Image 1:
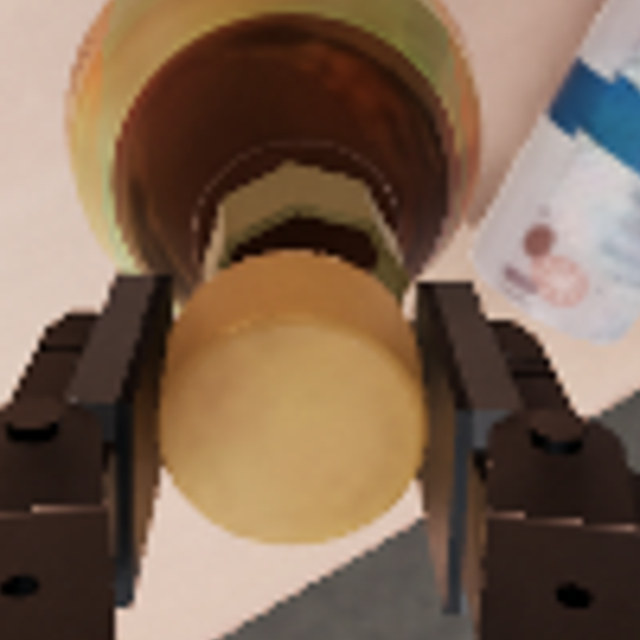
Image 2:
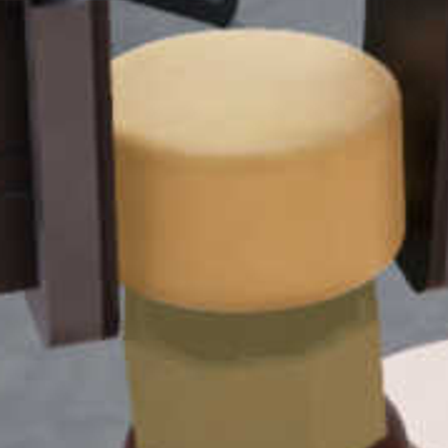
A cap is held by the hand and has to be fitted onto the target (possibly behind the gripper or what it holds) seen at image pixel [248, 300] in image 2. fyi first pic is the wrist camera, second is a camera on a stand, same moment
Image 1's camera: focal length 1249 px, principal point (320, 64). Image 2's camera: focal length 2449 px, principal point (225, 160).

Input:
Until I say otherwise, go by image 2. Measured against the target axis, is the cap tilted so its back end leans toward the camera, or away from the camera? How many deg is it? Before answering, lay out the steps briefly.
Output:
If it were straight, the cap would be seen about 61° from end-on
It's seen about 62° from end-on
Its back end leans 62 - 61 = 1° away from the camera, so its leading end points toward the camera
Final answer: 1° away

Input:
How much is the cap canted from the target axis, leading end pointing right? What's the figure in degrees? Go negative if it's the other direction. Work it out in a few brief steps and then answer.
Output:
Leading end at (245, 239)
10 mm back along its center line: (242, 146)
If it were straight, that would be at (236, 147)
The difference has a component of 6.5 px right
At about 10.52 px/mm, that's 6.5 / 10.52 = 0.6 mm
Its back end leans asin(0.6 / 10) = 3° that way, so its leading end points left
Final answer: -3

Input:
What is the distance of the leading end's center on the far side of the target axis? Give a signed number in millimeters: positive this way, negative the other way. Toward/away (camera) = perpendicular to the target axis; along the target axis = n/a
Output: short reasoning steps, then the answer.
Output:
Image 2: leading end at (245, 239), target at (248, 300)
Image 1: leading end at (291, 361), target at (308, 297)
Let g be the gap along the axis, d the offset away from image 2's camera, and s the offset to the right in image 2
s ≈ 0.2 mm
In image 2 it looks 5.9 mm out along the axis: 0.86 g + 0.51 d = 5.9
In image 1 it looks 7.3 mm out along the axis: 0.47 g + 0.81 d - 0.35 s = 7.3
Solving: g = 2.2 mm, d = 7.8 mm
Final answer: +7.8
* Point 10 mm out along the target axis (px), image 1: (315, 338)
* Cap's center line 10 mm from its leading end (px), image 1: (292, 407)
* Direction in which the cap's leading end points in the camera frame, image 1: [-0.02, -0.30, 0.95]
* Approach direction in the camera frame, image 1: [-0.09, -0.29, 0.95]
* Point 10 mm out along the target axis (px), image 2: (239, 207)
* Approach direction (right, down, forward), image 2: [0.09, 0.89, 0.45]
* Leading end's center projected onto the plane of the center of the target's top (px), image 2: (247, 259)
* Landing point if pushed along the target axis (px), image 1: (290, 352)

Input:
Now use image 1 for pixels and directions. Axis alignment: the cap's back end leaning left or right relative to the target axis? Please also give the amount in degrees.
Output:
4° left

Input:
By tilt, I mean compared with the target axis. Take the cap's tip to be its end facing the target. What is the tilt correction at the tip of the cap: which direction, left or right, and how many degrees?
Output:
Left, 4°

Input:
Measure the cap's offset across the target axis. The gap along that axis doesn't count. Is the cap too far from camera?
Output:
Yes

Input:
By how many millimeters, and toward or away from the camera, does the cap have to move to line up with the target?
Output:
7.1 mm toward the camera.
